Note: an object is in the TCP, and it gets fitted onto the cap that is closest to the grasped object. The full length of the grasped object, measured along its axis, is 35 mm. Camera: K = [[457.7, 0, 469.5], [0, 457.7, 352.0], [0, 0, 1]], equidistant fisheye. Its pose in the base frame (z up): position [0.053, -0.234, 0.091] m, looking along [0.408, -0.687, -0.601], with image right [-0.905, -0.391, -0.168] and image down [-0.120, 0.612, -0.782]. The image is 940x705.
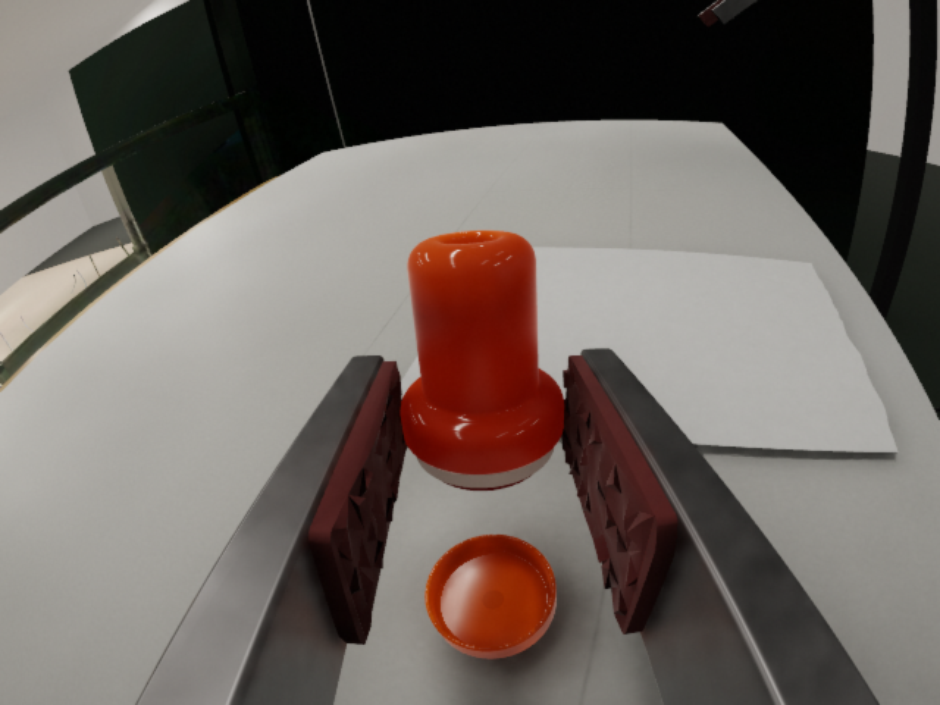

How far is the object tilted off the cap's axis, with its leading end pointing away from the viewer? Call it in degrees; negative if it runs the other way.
-12
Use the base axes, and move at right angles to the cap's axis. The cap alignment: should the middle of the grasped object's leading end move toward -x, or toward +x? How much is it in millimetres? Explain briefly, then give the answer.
Move to the right ≈ -6.0 mm, along [-0.82, -0.58, 0.00]
Move away from the viewer ≈ -13.6 mm, along [0.58, -0.82, 0.00]
x: -6.0 × -0.82 + -13.6 × 0.58 = -3.0 mm
Answer: 3.0 mm -x
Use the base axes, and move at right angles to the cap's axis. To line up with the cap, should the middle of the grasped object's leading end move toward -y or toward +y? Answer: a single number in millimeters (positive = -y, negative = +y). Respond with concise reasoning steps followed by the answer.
Move to the right ≈ -6.0 mm, along [-0.82, -0.58, 0.00]
Move away from the viewer ≈ -13.6 mm, along [0.58, -0.82, 0.00]
y: -6.0 × -0.58 + -13.6 × -0.82 = 14.6 mm
Answer: -14.6
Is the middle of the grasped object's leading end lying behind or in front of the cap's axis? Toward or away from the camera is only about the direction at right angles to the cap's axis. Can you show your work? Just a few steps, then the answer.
Leading end at (485, 451), cap at (489, 589)
Gap along the axis ≈ 24.3 mm
Pushed straight on, it lands at (502, 524)
Its miss has a component of 58.9 px away from the viewer
Scale that way ≈ 4.34 px/mm
Offset = 58.9 / 4.34 = 13.6 mm
Answer: behind
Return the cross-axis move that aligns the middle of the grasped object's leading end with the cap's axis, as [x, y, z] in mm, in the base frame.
[-3.0, 14.5, 0.0]
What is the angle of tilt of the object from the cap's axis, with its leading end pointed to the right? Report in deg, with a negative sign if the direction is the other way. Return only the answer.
-8
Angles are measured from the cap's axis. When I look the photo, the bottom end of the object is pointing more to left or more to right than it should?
left
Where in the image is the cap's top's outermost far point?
(475, 535)
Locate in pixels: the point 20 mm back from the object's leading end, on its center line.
(477, 341)
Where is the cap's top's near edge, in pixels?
(505, 649)
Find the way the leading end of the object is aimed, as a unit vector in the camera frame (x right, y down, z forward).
[0.07, 0.91, 0.41]
